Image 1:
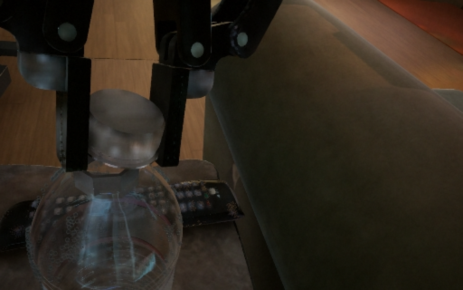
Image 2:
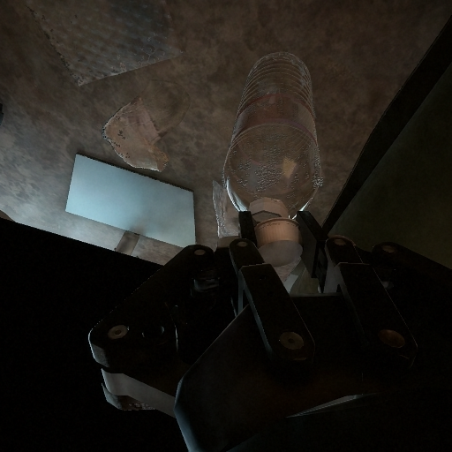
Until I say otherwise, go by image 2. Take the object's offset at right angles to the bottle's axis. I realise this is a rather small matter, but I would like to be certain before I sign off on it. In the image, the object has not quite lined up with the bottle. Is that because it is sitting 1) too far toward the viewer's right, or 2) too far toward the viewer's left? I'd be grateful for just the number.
1
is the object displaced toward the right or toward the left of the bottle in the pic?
toward the right
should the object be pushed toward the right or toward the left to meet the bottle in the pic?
toward the left
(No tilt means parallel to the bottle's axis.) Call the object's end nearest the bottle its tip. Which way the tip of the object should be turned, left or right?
It should be turned to the right.
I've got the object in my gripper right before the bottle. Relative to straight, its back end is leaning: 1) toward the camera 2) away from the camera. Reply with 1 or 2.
2
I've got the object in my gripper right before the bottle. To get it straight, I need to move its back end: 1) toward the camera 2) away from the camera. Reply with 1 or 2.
1
